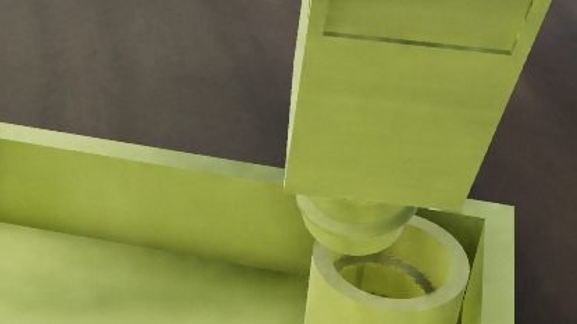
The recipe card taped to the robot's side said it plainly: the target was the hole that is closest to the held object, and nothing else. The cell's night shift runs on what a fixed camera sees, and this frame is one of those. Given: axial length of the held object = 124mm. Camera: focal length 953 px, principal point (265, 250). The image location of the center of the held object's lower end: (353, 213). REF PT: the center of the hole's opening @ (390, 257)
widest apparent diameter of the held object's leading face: 104 px
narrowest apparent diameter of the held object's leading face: 85 px
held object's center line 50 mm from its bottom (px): (401, 30)
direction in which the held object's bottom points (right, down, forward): [-0.07, 0.53, 0.85]
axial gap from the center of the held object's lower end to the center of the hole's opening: 10.3 mm
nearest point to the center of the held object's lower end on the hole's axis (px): (398, 217)
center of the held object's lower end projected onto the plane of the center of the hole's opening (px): (347, 253)
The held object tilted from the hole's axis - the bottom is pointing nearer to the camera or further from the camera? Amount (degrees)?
further, 18°
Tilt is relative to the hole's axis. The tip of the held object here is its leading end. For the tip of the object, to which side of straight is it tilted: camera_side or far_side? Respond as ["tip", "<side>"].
["tip", "far_side"]
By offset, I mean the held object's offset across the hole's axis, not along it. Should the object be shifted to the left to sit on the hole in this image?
No
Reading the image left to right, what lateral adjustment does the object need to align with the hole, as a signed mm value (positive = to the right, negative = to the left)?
+8.8 mm
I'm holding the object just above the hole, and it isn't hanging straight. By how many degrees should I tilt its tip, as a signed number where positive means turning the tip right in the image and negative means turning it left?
4°
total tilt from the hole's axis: 18°
